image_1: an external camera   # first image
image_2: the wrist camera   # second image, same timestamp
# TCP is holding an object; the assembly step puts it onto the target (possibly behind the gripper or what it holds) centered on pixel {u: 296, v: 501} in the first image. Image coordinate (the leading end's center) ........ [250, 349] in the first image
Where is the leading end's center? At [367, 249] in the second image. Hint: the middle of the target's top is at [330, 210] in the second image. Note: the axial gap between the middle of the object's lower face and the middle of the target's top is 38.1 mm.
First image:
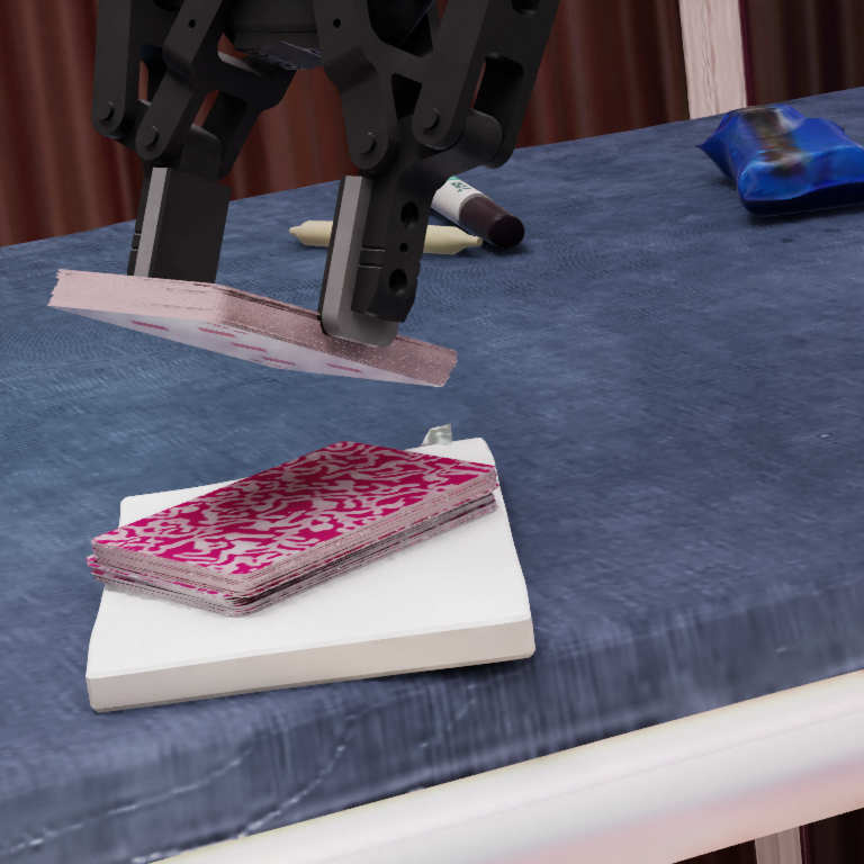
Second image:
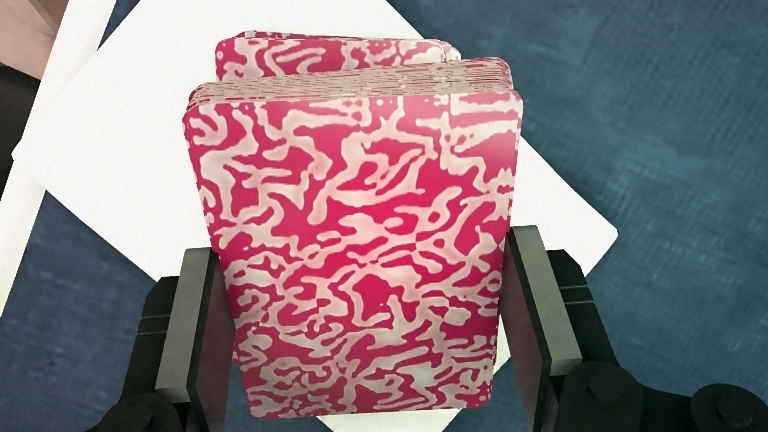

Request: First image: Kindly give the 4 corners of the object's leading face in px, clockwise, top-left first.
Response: [39, 306], [217, 326], [450, 390], [278, 369]
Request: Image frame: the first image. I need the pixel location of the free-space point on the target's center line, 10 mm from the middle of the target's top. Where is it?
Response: [291, 462]
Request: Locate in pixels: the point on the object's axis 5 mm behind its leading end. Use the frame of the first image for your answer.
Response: [254, 329]
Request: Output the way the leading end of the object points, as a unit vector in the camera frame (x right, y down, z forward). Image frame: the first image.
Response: [-0.18, 0.98, -0.05]
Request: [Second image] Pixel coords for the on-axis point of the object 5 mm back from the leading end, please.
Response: [367, 265]
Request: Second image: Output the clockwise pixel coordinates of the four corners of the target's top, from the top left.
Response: [212, 37], [447, 41], [435, 364], [224, 364]
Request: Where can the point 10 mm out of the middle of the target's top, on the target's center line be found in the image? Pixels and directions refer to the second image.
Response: [329, 220]
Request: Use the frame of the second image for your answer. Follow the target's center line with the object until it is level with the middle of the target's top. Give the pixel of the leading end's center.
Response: [363, 207]
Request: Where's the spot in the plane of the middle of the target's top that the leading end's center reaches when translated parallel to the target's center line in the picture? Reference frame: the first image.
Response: [270, 497]
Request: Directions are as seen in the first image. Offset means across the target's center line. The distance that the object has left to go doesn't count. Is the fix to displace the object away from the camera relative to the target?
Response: No
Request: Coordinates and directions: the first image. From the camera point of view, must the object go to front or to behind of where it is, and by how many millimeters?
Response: To front, 6.0 mm
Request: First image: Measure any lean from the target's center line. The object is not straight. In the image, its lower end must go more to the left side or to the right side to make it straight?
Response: right
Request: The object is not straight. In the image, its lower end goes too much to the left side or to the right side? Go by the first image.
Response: left
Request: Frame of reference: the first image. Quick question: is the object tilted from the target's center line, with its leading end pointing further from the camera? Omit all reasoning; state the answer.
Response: No
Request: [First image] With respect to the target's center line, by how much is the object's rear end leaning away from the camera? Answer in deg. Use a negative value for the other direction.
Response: 18
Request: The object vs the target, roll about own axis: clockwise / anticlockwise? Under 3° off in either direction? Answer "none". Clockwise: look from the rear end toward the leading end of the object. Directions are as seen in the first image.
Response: Anticlockwise
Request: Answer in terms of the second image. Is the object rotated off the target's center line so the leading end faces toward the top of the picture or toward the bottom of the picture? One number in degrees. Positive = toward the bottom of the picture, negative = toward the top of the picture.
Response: -25
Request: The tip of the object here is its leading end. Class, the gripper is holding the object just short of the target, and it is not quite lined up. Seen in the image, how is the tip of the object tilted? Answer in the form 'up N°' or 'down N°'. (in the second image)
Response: up 25°
